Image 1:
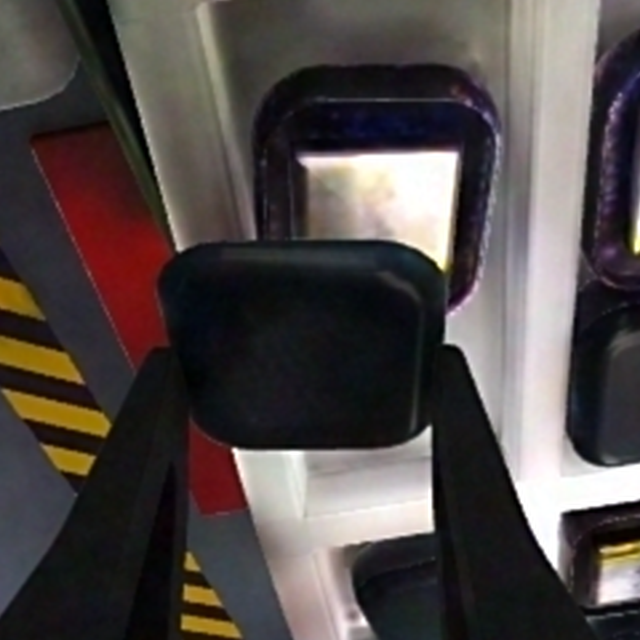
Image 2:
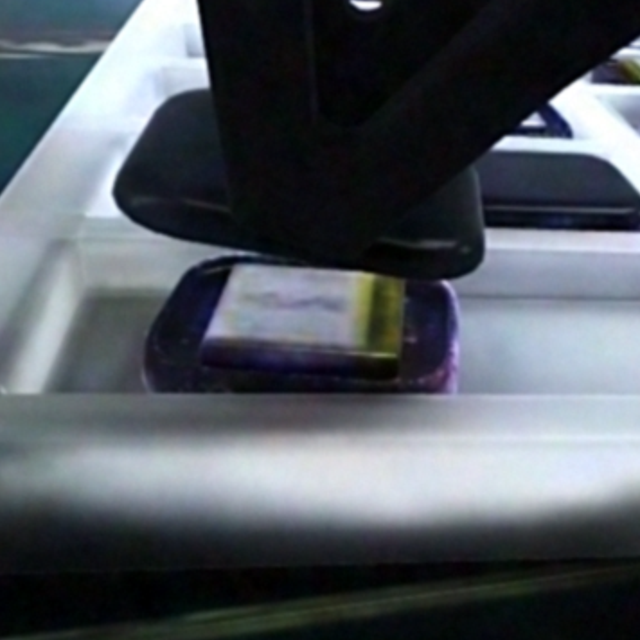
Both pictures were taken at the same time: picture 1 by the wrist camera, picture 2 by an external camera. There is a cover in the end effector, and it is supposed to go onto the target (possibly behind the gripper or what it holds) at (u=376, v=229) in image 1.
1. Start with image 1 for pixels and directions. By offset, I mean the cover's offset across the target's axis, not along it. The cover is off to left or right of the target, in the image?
Left
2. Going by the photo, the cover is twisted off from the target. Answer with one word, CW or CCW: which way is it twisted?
CCW
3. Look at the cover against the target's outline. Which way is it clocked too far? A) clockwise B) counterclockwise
B
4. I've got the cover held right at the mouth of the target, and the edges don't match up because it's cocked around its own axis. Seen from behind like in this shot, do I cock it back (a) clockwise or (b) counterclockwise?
a
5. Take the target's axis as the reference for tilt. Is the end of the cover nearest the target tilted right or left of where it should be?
right
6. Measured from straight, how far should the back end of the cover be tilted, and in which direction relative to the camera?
7°, toward the camera
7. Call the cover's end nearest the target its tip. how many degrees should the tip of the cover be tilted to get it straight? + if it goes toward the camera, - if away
-7°
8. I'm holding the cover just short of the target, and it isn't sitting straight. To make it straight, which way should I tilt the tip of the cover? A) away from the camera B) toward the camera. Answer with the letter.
A
